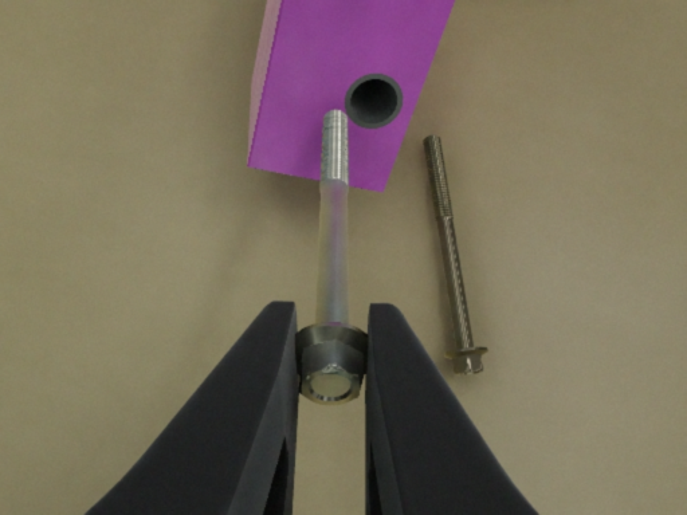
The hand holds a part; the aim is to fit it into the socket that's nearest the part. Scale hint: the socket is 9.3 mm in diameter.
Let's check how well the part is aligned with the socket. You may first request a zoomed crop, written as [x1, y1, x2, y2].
[200, 20, 410, 230]
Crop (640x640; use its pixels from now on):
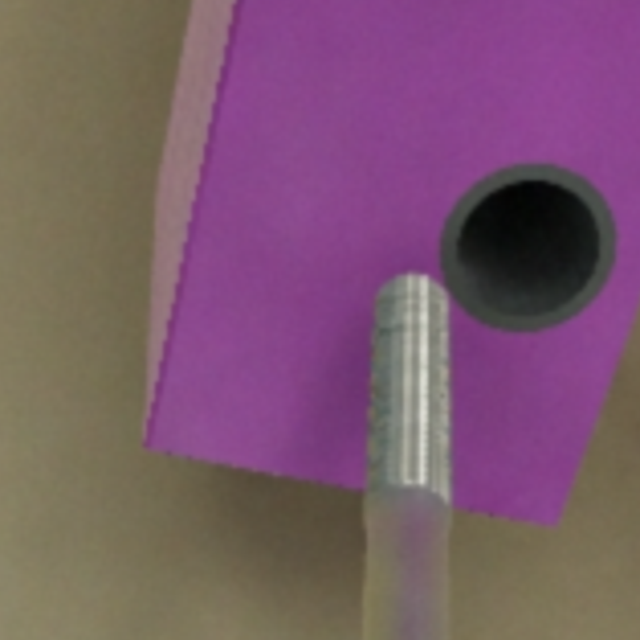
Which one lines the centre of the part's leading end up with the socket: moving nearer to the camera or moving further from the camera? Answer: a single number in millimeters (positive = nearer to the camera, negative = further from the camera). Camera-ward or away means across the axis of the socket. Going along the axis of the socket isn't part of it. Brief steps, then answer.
Leading end at (411, 303), socket at (528, 250)
Gap along the axis ≈ 2.7 mm
Pushed straight in, it lands at (408, 284)
Its miss has a component of 1.5 px further from the camera
Scale that way ≈ 14.41 px/mm
Offset = 1.5 / 14.41 = 0.1 mm
So: 0.1
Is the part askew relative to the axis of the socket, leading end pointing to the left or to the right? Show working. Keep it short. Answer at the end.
Leading end at (411, 303)
30 mm back along its center line: (407, 583)
If it were straight, that would be at (462, 571)
The difference has a component of 56.7 px to the left
At about 19.61 px/mm, that's 56.7 / 19.61 = 2.9 mm
Its tail end leans asin(2.9 / 30) = 6° that way, so its leading end points to the right
So: right
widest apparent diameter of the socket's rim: 147 px
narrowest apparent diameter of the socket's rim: 133 px
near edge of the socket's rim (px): (513, 182)
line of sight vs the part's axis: 27 degrees
